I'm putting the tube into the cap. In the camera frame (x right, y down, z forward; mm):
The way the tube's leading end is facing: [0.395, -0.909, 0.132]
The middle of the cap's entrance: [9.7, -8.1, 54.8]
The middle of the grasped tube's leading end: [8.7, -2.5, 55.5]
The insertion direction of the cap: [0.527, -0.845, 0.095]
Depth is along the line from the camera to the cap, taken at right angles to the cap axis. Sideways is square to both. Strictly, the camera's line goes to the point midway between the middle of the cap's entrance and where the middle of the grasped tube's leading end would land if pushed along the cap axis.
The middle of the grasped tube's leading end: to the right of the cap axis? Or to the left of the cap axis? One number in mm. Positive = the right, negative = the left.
2.0

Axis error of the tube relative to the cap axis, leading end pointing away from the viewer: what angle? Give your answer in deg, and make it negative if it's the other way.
1.5

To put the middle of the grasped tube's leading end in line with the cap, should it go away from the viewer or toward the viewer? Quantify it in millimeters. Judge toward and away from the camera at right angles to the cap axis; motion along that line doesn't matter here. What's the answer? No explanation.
toward, 1.4 mm

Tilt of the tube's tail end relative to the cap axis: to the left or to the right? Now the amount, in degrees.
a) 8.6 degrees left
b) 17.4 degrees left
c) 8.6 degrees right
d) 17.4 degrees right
c
